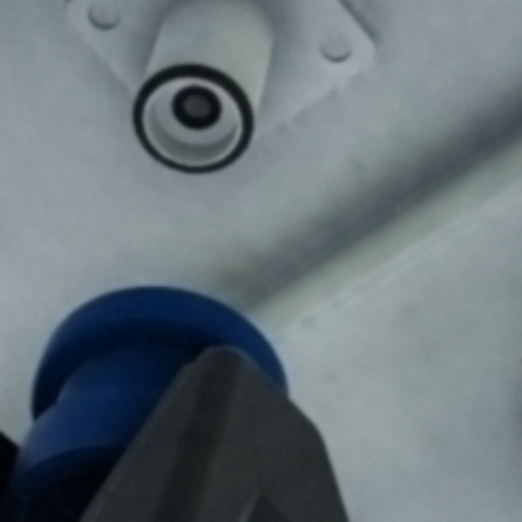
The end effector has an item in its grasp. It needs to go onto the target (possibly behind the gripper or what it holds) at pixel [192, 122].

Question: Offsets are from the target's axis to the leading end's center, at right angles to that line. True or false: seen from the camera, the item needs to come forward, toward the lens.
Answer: True

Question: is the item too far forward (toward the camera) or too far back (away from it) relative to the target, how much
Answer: too far back, 1.5 mm

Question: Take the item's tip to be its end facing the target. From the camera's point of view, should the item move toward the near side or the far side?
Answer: Toward the near side.

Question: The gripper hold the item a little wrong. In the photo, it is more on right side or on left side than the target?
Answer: Right side
